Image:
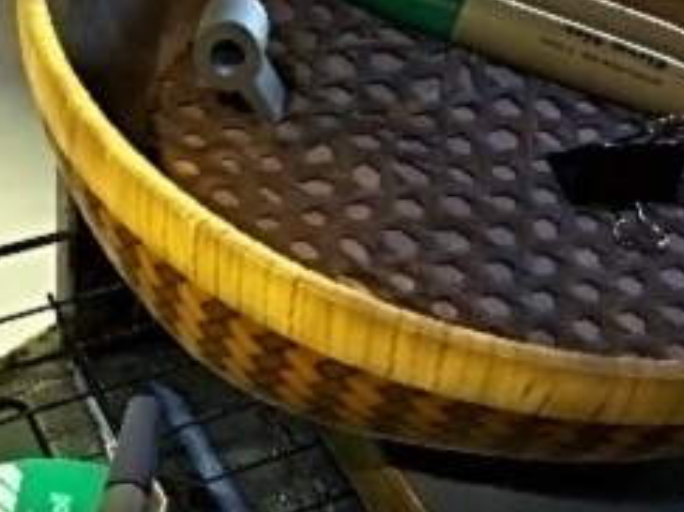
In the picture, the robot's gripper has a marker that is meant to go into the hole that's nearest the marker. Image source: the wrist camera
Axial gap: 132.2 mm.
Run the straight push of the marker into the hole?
Yes. It's lined up and straight, so push it straight in.
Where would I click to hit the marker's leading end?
(145, 406)
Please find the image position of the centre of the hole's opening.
(227, 57)
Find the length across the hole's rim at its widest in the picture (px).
37
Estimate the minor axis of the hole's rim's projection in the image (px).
35
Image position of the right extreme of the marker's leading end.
(162, 410)
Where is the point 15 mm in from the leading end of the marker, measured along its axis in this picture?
(134, 460)
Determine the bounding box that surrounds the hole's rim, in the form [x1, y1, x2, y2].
[209, 39, 245, 75]
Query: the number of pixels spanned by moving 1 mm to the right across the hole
3.6
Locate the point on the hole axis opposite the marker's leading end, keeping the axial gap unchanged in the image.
(143, 404)
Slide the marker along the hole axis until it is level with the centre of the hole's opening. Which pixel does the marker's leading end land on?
(228, 59)
